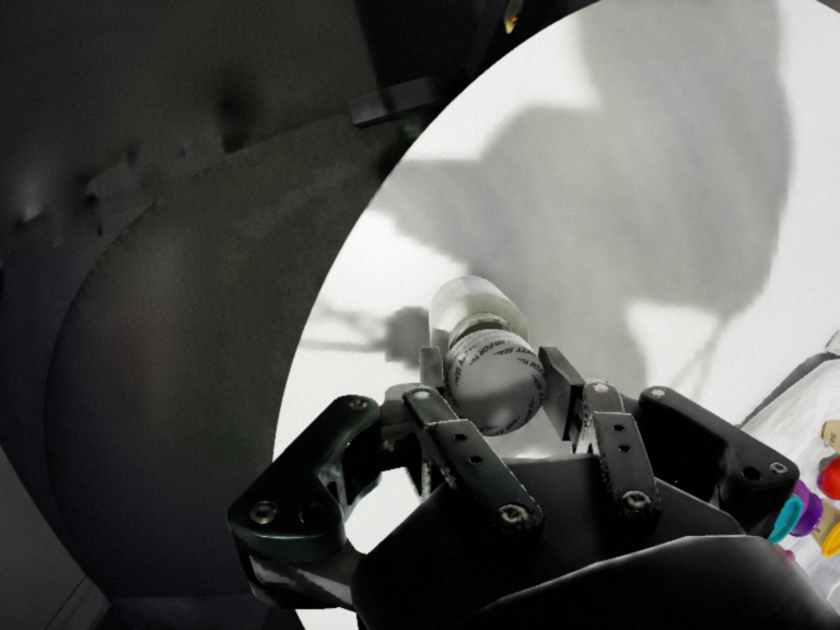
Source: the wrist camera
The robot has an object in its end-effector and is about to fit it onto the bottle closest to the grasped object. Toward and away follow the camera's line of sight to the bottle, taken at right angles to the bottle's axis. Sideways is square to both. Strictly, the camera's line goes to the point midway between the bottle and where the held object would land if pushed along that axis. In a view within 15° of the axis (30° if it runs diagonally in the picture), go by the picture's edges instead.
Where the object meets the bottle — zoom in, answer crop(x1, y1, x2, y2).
crop(380, 260, 560, 440)
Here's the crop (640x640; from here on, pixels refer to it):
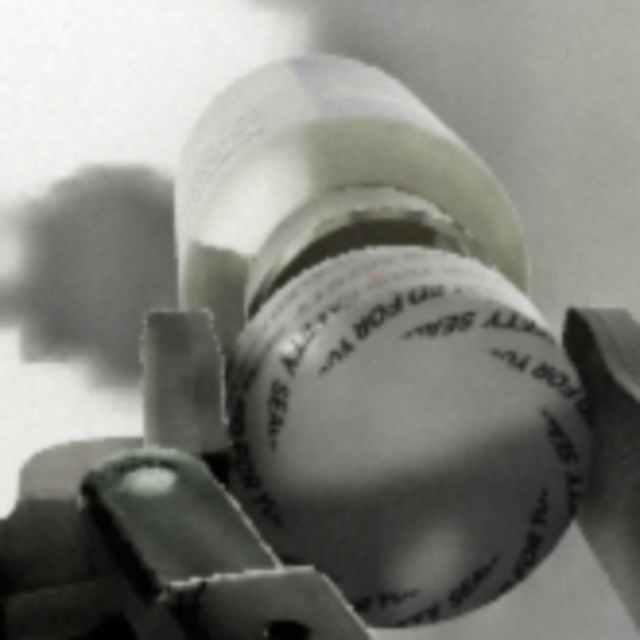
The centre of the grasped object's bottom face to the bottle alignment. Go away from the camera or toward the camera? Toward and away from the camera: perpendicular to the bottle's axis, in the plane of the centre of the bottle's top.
toward
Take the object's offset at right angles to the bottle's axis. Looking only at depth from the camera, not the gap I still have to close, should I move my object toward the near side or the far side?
Toward the near side.
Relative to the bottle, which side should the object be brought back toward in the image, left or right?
Right
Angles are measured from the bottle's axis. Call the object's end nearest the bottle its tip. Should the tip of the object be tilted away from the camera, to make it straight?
Yes
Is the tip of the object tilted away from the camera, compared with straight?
No
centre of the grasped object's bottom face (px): (384, 400)
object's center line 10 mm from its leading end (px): (400, 438)
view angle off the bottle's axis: 20.3°
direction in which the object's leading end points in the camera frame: [-0.02, -0.29, 0.96]
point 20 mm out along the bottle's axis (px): (409, 405)
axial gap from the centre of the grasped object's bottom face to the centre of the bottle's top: 6.6 mm
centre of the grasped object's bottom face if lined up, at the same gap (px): (390, 363)
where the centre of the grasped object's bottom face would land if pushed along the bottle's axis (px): (376, 380)
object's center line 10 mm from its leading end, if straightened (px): (398, 432)
